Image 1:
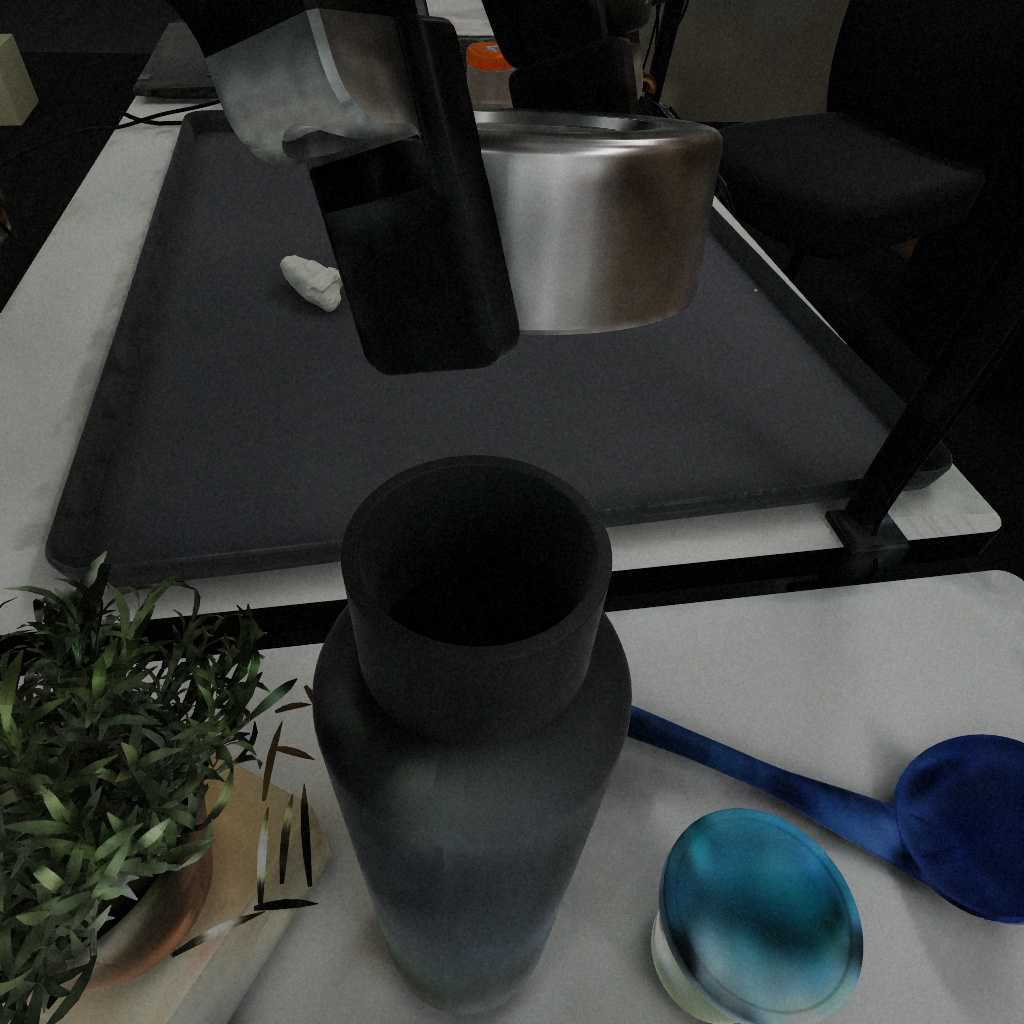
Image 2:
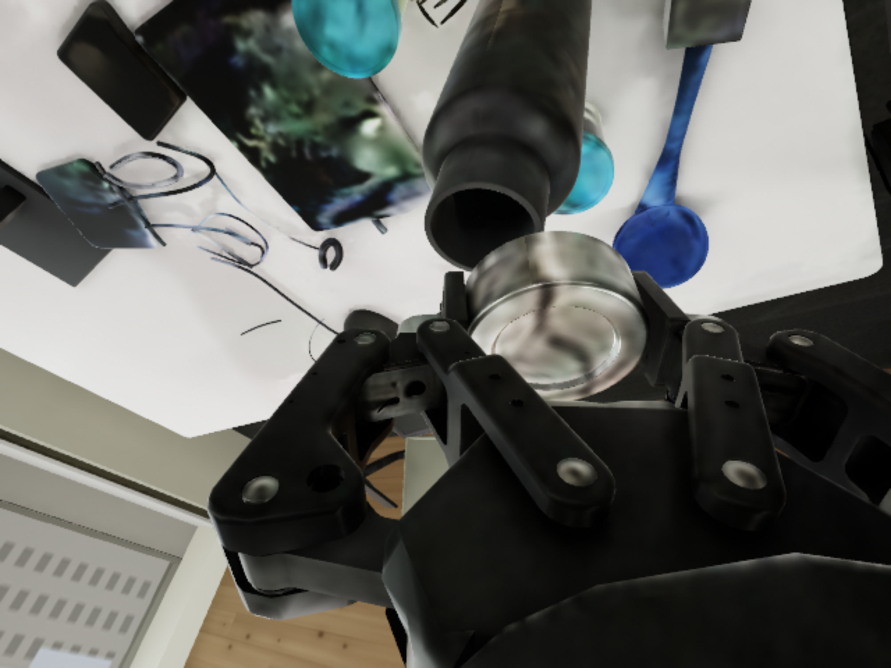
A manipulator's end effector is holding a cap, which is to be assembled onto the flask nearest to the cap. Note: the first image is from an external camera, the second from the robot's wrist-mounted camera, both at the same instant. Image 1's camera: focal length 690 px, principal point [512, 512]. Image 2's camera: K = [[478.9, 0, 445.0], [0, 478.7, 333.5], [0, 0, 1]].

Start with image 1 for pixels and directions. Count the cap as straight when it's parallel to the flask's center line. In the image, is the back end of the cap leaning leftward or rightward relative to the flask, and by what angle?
Leftward, 1.7°

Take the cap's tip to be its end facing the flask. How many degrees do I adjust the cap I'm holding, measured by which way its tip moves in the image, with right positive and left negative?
-1.7°

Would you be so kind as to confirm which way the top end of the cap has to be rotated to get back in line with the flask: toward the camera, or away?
Toward

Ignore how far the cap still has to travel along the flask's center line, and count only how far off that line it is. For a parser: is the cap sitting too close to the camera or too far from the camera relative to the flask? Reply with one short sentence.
It is too far from the camera.

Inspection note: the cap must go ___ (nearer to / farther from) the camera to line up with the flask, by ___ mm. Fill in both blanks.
Nearer to, 27.1 mm

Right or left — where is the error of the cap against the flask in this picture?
Right

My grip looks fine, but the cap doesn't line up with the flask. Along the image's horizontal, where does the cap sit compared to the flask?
To the right of it.
